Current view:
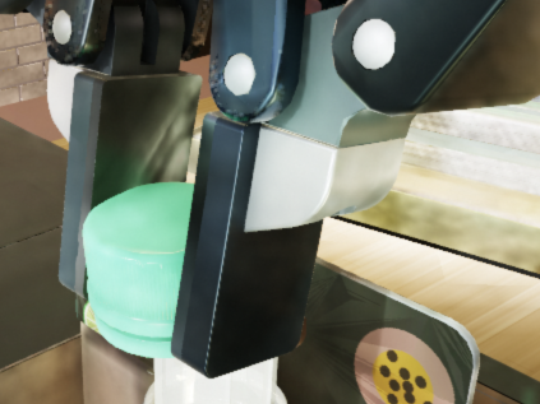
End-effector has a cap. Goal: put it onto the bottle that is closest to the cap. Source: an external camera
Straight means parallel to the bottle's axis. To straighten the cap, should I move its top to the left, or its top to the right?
Top to the right
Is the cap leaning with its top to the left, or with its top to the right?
Top to the left
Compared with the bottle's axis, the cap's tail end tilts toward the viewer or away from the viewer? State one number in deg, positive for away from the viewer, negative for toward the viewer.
-3
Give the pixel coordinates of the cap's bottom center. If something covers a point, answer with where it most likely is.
(170, 311)
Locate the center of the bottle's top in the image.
(216, 338)
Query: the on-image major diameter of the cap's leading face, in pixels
152 px
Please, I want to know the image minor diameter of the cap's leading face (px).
88 px
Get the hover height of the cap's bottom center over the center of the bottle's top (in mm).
5.3 mm
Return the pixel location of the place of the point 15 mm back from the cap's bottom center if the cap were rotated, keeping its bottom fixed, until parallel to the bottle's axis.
(170, 230)
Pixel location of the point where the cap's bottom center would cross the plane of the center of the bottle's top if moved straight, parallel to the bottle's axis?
(171, 338)
